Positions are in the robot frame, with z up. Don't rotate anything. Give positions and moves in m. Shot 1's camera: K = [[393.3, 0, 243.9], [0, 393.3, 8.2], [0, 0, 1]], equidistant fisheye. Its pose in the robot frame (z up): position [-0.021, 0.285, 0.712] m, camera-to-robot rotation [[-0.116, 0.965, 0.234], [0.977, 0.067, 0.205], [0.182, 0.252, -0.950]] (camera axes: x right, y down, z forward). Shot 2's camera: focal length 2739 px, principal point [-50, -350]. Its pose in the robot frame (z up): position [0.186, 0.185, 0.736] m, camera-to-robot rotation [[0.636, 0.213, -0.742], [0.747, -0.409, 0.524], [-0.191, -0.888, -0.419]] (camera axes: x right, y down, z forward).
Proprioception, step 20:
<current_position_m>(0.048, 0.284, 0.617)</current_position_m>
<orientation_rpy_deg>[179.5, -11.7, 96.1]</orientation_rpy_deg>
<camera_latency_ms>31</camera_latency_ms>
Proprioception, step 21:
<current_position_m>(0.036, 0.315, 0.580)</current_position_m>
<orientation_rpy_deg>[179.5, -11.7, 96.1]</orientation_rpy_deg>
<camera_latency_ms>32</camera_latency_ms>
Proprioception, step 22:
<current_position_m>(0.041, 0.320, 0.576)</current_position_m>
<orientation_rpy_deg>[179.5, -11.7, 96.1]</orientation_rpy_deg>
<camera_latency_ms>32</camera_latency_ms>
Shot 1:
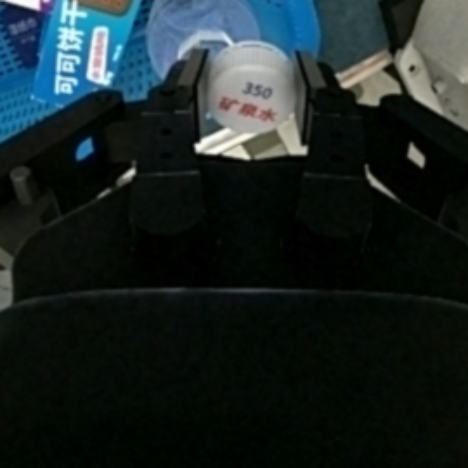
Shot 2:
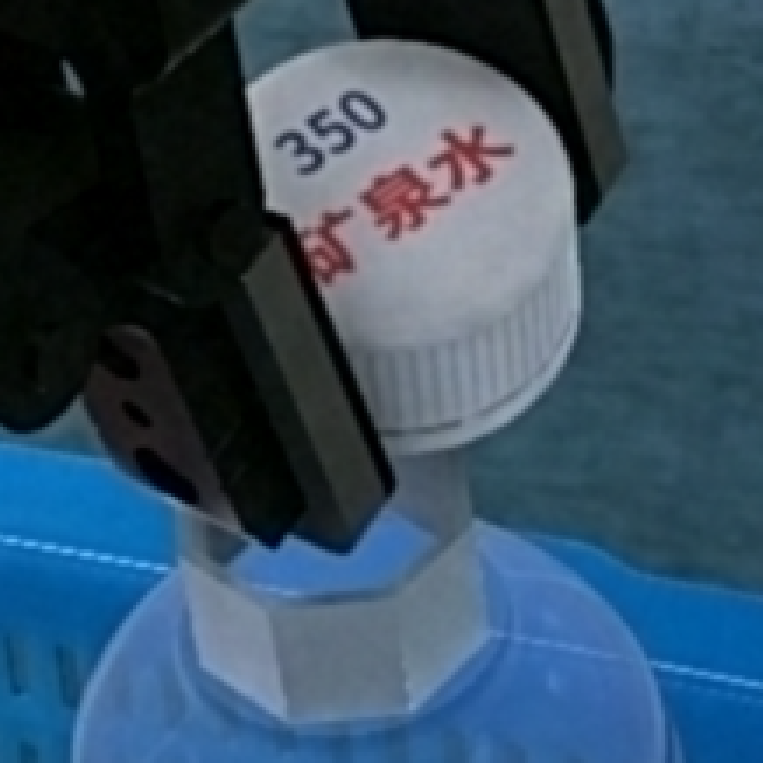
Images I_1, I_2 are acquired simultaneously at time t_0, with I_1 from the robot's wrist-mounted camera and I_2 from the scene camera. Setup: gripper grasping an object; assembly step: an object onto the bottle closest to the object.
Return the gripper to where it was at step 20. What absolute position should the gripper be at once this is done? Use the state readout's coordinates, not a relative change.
(0.048, 0.284, 0.617)

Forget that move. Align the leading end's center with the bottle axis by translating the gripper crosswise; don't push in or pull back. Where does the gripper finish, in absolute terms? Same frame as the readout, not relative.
(0.044, 0.305, 0.576)
